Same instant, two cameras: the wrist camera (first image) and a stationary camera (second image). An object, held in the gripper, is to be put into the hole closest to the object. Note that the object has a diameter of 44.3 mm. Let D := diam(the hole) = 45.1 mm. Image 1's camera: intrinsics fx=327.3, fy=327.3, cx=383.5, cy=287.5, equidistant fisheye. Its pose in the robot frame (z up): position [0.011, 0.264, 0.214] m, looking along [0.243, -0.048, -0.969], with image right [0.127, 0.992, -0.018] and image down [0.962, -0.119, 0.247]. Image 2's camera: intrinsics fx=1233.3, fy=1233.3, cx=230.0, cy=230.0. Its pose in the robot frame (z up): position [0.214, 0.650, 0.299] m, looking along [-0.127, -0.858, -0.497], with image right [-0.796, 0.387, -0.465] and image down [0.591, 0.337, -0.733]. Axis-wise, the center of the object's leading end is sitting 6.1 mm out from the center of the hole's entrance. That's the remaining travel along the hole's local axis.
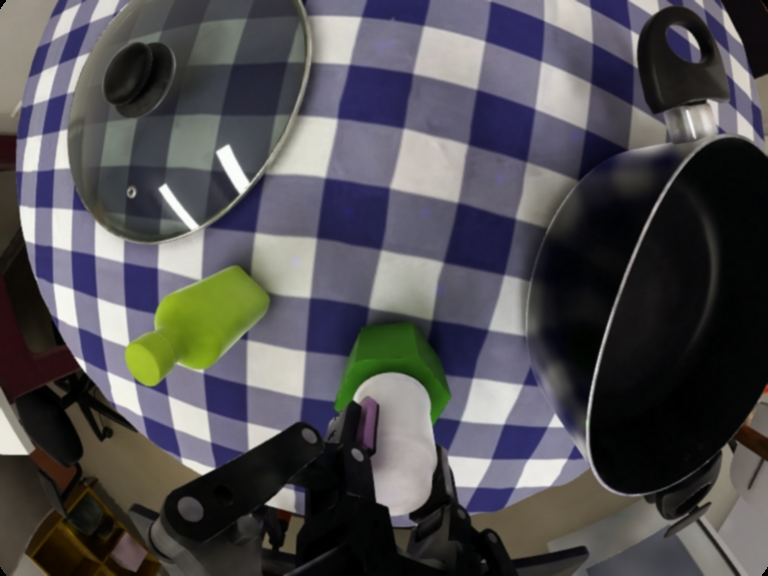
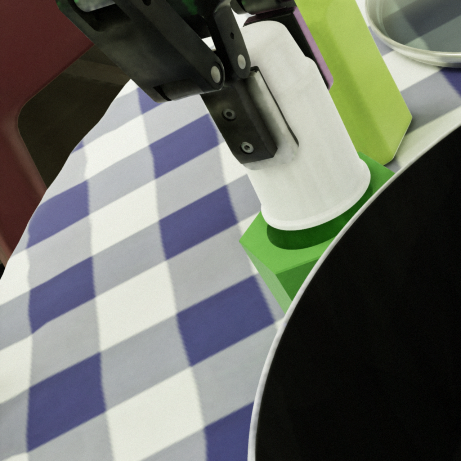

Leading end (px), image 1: (391, 406)
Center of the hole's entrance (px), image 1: (392, 403)
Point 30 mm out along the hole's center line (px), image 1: (392, 436)
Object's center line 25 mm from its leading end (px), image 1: (391, 431)
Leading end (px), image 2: (316, 194)
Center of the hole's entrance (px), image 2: (318, 209)
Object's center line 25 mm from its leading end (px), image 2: (291, 141)
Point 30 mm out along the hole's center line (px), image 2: (284, 149)
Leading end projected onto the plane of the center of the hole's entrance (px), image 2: (323, 206)
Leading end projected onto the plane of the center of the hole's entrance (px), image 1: (391, 400)
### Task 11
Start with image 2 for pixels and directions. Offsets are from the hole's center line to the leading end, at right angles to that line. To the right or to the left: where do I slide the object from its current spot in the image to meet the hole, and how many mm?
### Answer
To the left, 2.1 mm
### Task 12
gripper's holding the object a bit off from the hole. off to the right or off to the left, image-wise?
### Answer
to the right
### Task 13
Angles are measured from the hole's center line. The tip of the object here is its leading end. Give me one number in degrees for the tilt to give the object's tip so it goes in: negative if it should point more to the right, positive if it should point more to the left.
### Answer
-4°
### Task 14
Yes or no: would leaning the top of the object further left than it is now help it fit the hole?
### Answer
yes
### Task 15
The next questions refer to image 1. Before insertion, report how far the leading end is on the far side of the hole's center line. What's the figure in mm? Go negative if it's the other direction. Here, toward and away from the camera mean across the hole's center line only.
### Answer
-2.1
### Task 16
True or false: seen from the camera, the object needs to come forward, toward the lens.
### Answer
False
